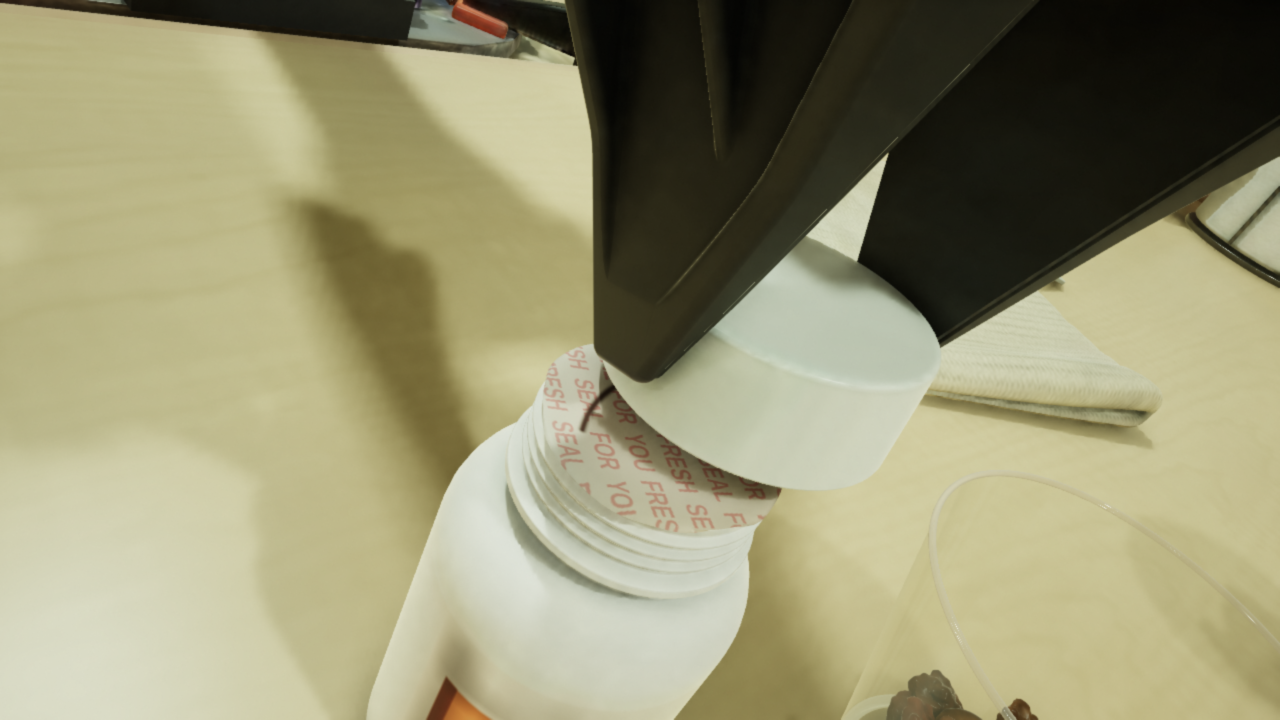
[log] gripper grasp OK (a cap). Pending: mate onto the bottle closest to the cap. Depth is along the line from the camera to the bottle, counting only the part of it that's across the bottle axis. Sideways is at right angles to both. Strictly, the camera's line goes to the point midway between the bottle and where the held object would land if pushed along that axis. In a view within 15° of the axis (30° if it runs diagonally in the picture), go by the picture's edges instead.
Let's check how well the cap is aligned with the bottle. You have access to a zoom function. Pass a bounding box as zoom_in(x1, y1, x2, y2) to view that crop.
zoom_in(340, 60, 1000, 720)
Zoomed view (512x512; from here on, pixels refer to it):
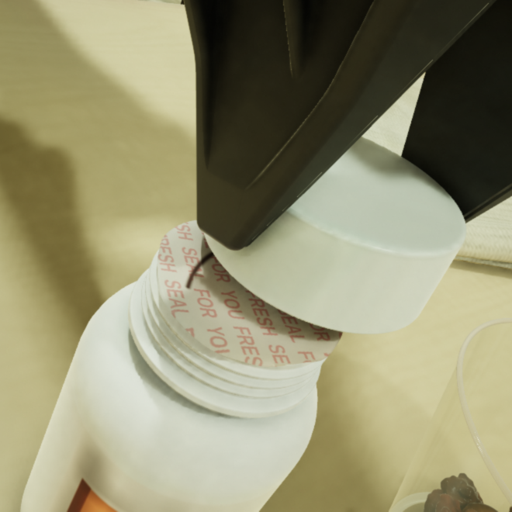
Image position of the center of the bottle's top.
(254, 286)
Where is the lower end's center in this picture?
(314, 251)
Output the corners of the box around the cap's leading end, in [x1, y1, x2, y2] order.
[202, 186, 422, 335]
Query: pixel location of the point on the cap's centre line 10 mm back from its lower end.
(335, 208)
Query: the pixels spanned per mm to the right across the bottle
5.6
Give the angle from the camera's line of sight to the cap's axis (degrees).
60
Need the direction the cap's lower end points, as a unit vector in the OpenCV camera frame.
[-0.31, 0.80, 0.52]
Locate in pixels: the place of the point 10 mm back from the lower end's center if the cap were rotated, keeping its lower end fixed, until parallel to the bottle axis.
(338, 211)
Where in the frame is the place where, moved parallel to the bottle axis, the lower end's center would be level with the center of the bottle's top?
(301, 271)
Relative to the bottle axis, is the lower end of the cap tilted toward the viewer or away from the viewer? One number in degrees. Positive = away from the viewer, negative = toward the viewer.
-2
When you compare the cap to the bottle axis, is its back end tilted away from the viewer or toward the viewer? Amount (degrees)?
2 degrees away
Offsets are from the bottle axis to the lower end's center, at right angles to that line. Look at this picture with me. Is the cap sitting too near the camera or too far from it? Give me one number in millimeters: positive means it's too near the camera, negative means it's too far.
-11.6 mm
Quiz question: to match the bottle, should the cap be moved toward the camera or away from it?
Toward it
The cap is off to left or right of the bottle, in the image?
Right
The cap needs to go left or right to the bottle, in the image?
Left
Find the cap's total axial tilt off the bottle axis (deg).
5
